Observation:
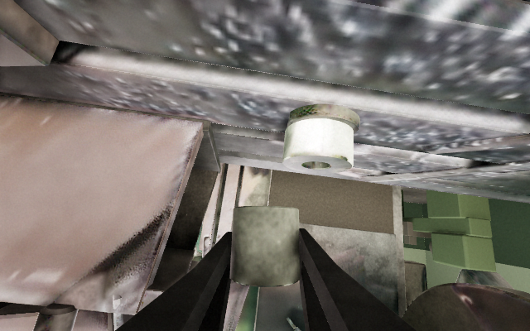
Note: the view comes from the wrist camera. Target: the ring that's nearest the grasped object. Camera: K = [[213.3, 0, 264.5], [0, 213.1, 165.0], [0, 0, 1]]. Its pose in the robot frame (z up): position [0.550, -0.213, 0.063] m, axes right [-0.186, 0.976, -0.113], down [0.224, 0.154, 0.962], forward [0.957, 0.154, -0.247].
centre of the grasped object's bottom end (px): (265, 208)
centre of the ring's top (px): (316, 165)
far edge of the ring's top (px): (312, 173)
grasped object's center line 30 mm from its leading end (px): (264, 271)
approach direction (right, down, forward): [0.11, -0.96, 0.25]
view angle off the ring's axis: 75°
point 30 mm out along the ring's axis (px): (313, 217)
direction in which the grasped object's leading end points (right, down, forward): [0.02, -0.96, 0.26]
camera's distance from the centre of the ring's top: 12.9 cm
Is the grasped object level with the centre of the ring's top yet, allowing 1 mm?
no
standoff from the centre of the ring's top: 28 mm
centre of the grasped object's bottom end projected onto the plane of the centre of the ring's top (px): (271, 157)
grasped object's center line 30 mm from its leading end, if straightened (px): (259, 270)
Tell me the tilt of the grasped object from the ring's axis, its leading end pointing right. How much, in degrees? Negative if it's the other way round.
-6
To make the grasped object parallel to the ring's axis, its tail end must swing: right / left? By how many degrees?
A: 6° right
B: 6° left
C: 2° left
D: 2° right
B
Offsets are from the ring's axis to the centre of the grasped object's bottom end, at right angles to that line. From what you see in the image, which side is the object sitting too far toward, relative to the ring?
The left
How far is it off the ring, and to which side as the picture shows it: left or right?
26 mm to the left
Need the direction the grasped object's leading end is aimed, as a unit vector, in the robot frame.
[0.03, -0.09, -1.00]
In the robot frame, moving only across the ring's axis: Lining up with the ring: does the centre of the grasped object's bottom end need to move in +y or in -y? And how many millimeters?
+y, 28 mm
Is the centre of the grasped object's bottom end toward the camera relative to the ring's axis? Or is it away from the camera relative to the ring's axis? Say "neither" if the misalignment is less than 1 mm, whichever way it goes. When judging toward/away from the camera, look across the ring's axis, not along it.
toward
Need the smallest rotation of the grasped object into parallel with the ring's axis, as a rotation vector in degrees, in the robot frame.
[5, 2, 0]
